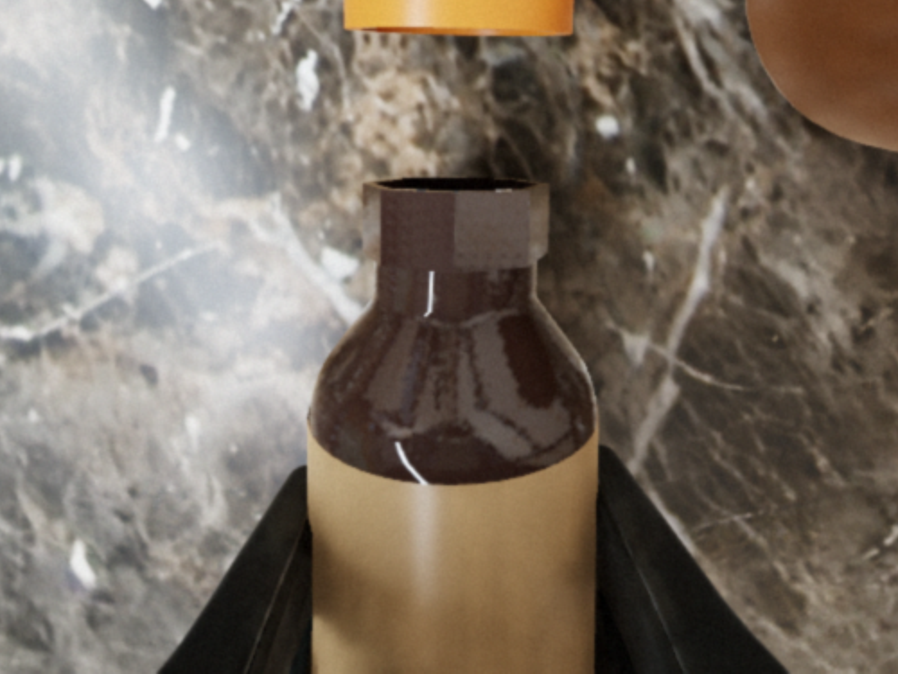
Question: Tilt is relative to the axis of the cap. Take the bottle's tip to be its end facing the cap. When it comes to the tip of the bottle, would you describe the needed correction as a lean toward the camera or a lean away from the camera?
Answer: Toward
